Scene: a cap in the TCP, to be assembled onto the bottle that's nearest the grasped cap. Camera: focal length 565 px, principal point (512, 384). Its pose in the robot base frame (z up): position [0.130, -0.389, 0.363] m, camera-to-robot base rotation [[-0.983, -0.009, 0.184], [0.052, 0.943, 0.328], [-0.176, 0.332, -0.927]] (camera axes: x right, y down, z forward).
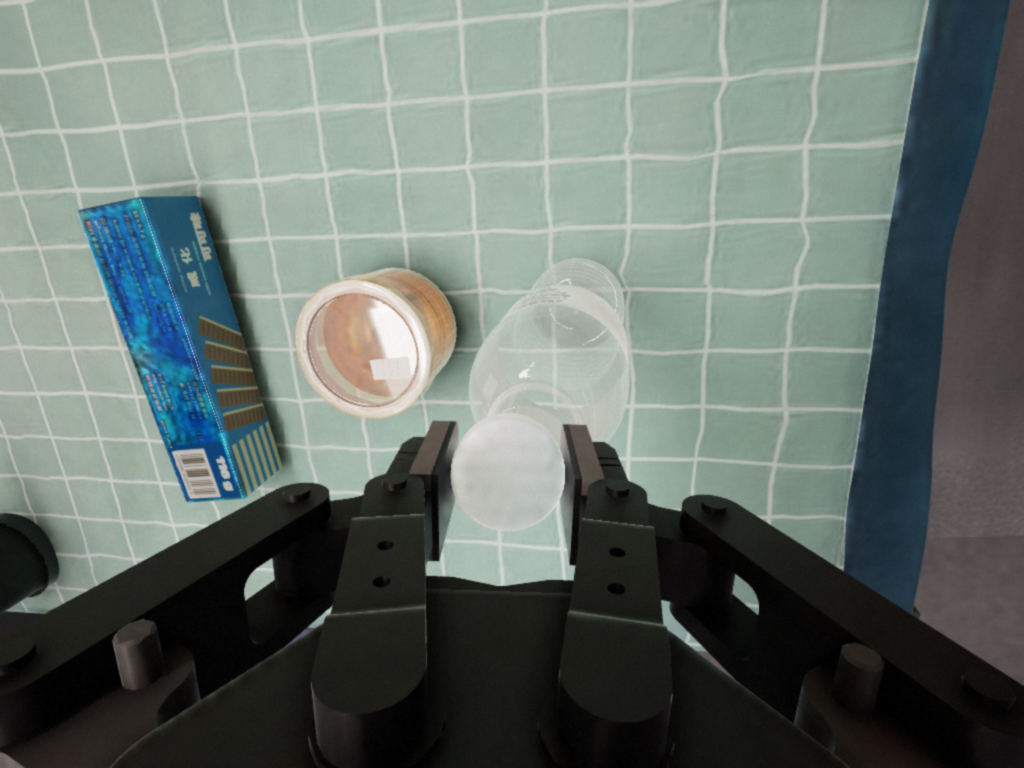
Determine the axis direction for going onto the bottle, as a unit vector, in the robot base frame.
[0.00, 0.00, -1.00]
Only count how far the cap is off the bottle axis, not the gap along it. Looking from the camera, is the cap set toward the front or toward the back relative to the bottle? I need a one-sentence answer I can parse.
It is set toward the back.
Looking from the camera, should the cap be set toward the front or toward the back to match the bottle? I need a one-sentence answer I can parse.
It should be set toward the front.
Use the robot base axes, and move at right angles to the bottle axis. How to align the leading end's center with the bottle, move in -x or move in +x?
-x
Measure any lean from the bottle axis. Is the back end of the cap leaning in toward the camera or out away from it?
toward
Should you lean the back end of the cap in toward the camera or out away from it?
away
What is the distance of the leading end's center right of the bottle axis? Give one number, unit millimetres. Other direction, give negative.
-3
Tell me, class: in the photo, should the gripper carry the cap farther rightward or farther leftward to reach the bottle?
It should carry it farther rightward.
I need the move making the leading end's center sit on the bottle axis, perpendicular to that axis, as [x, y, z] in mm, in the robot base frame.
[-4.4, -2.1, 0.0]
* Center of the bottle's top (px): (527, 447)
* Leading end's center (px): (508, 466)
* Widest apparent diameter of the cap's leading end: 108 px
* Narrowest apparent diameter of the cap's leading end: 107 px
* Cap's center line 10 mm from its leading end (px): (507, 472)
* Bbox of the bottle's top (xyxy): [484, 406, 572, 486]
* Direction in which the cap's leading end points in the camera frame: [0.00, -0.03, 1.00]
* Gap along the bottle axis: 8 mm
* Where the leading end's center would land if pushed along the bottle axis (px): (513, 453)
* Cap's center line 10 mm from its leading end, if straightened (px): (501, 483)
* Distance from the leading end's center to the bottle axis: 5 mm
